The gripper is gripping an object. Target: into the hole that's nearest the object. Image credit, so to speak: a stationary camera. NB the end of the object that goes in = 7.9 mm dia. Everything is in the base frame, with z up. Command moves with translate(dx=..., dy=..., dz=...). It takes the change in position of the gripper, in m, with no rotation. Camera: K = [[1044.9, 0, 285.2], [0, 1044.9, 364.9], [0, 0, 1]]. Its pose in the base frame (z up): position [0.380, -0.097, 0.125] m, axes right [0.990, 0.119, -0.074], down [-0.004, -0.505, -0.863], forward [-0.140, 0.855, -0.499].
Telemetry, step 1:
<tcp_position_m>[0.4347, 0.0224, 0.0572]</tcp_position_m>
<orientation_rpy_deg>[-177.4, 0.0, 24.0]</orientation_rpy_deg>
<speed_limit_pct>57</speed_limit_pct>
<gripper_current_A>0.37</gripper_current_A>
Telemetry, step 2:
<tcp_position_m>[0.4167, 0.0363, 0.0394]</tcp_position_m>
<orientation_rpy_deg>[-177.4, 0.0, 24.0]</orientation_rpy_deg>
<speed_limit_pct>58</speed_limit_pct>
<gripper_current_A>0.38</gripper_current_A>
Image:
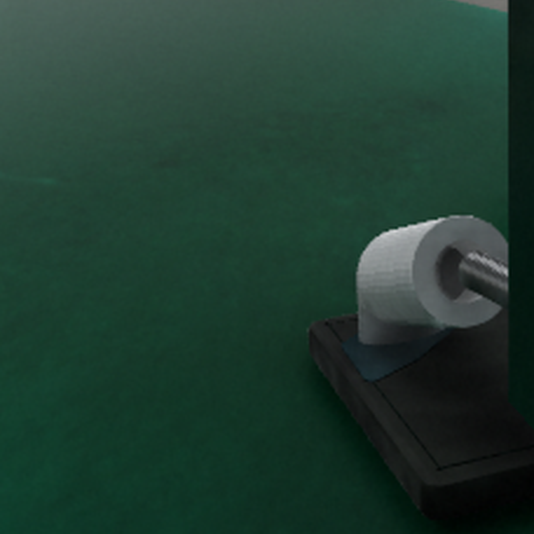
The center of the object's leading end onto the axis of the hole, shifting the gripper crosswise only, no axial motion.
translate(dx=0.0000, dy=0.0000, dz=0.0000)
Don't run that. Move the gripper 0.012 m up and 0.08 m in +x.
translate(dx=0.0800, dy=0.0000, dz=0.0120)
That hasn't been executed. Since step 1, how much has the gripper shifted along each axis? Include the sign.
[-0.0180, 0.0139, -0.0178]
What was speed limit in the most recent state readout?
58%
